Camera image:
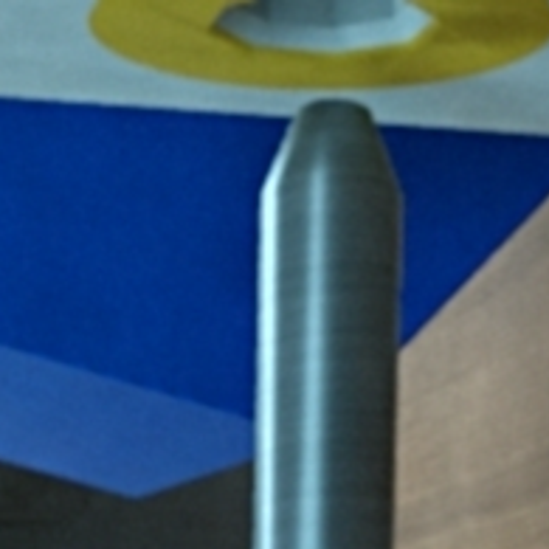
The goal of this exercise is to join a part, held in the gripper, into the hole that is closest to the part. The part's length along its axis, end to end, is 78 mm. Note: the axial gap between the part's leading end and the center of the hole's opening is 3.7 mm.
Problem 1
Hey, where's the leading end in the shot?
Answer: (334, 106)

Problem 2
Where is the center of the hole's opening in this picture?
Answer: (322, 29)

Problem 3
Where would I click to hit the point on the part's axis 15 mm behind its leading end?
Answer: (328, 375)

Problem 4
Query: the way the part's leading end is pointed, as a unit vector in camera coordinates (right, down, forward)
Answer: [0.02, -1.00, -0.06]

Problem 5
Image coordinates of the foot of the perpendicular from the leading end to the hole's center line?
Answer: (321, 97)

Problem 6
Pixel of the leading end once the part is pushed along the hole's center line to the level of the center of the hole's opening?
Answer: (335, 39)

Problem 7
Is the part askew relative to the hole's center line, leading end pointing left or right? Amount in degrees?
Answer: 0°

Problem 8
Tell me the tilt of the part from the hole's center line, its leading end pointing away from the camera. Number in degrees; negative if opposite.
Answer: 2

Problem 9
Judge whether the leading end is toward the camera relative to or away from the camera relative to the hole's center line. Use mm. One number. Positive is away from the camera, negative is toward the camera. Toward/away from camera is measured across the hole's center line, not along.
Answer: 2.0
